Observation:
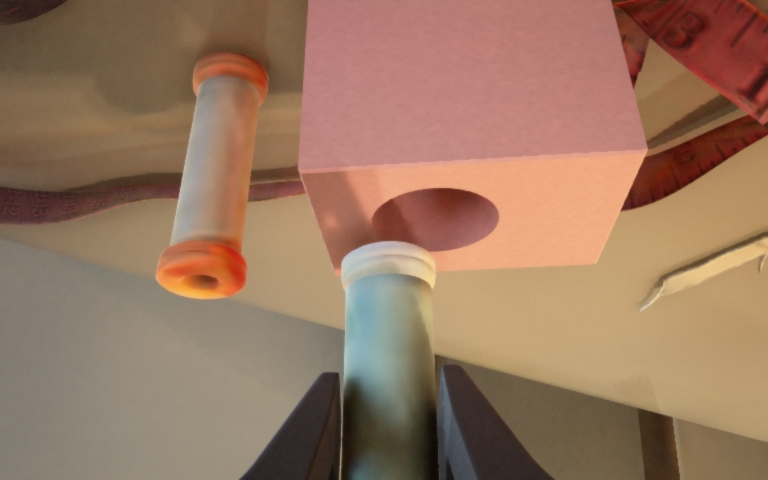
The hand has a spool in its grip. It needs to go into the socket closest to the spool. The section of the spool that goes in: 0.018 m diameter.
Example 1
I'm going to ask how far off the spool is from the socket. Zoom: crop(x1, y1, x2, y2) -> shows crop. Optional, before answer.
crop(200, 40, 640, 480)
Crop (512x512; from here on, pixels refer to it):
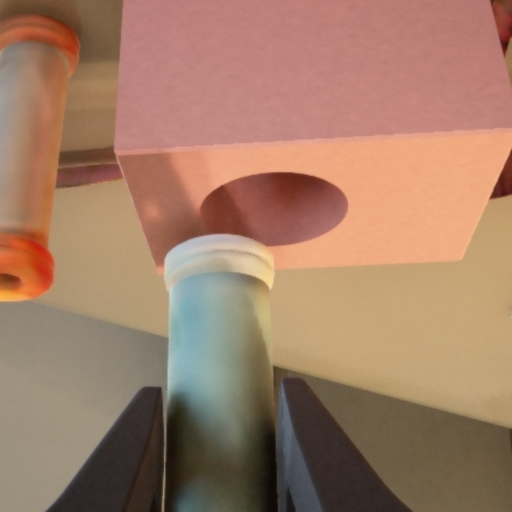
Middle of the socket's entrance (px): (273, 212)
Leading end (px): (219, 256)
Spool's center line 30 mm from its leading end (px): (220, 437)
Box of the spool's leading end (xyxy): [164, 230, 273, 278]
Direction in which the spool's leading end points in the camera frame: [0.00, -0.88, 0.47]
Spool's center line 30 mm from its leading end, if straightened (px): (221, 437)
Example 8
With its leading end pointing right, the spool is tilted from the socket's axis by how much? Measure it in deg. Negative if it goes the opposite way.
0
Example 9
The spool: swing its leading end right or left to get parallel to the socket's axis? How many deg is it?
0 degrees
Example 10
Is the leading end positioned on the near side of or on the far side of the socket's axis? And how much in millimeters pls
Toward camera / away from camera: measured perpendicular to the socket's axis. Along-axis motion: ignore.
Far side, 9.1 mm
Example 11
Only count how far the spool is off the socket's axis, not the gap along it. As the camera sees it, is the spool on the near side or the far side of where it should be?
the far side
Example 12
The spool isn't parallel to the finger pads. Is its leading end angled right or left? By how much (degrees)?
Left, 1 degree
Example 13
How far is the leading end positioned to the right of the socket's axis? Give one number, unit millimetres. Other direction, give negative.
-9.0
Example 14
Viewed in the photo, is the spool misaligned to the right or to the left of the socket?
Left
